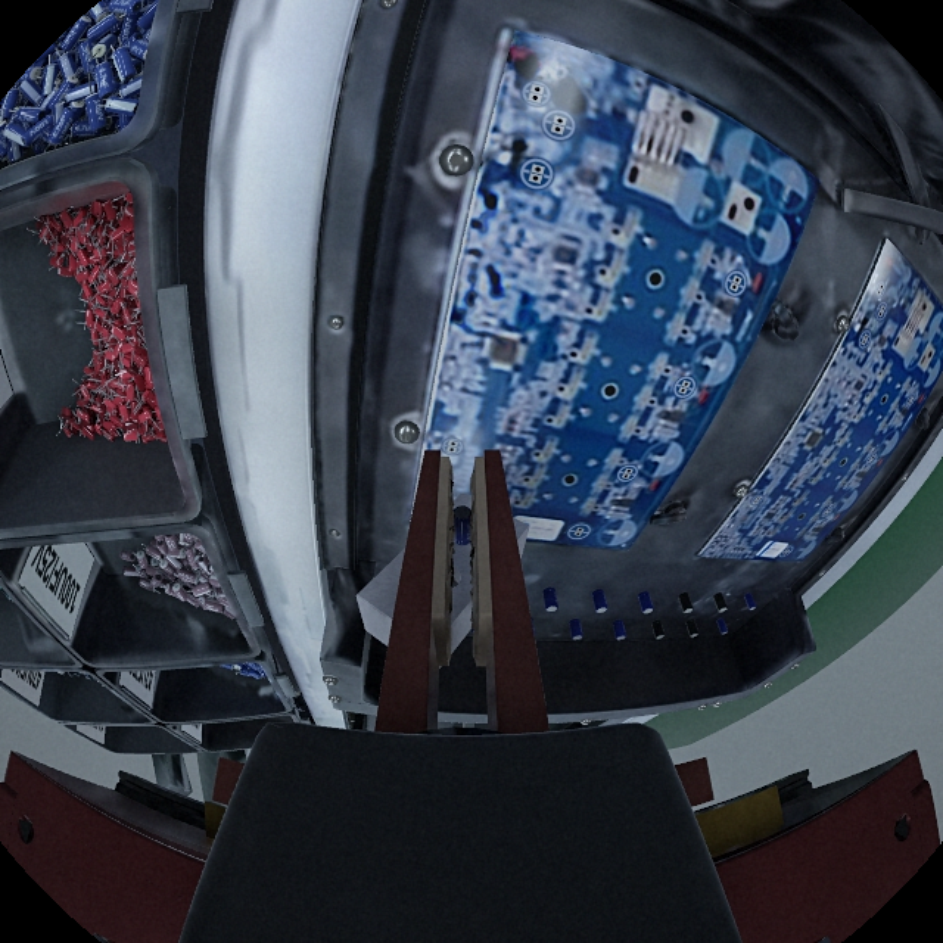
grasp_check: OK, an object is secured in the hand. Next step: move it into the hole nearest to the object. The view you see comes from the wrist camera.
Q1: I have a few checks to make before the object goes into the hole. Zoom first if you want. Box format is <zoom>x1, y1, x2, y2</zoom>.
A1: <zoom>370, 460, 530, 620</zoom>
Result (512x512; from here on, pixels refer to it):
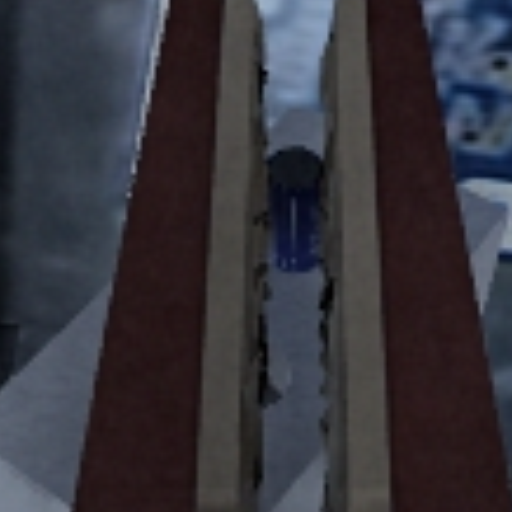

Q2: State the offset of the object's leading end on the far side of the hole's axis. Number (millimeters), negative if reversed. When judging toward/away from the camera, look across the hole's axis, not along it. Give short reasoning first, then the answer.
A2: Leading end at (296, 252), hole at (243, 372)
Gap along the axis ≈ 20.1 mm
Pushed straight in, it lands at (282, 391)
Its miss has a component of 15.9 px closer to the camera
Scale that way ≈ 8.85 px/mm
Offset = 15.9 / 8.85 = 1.8 mm
=> -1.8

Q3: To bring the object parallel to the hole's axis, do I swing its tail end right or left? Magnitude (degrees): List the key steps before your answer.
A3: Leading end at (296, 252)
10 mm back along its center line: (294, 175)
If it were straight, that would be at (304, 167)
The difference has a component of 9.5 px left
At about 13.37 px/mm, that's 9.5 / 13.37 = 0.7 mm
Its tail end leans asin(0.7 / 10) = 4° that way, so its leading end points right
=> 4 degrees right

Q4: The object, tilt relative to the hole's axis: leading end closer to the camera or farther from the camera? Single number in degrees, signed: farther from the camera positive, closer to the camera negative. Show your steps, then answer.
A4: Leading end at (296, 252)
10 mm back along its center line: (294, 175)
If it were straight, that would be at (304, 167)
The difference has a component of 8.2 px closer to the camera
At about 9.68 px/mm, that's 8.2 / 9.68 = 0.8 mm
Its tail end leans asin(0.8 / 10) = 5° that way, so its leading end points farther from the camera
=> 5

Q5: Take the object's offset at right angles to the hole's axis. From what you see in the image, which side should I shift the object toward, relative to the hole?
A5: The left

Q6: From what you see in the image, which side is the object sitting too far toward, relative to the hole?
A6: The right

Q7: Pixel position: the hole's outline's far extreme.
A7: (246, 334)

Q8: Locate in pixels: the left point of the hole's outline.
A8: (195, 368)

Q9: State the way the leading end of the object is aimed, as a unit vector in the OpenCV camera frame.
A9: [0.00, 0.70, 0.71]

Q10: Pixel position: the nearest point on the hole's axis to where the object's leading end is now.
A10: (251, 232)
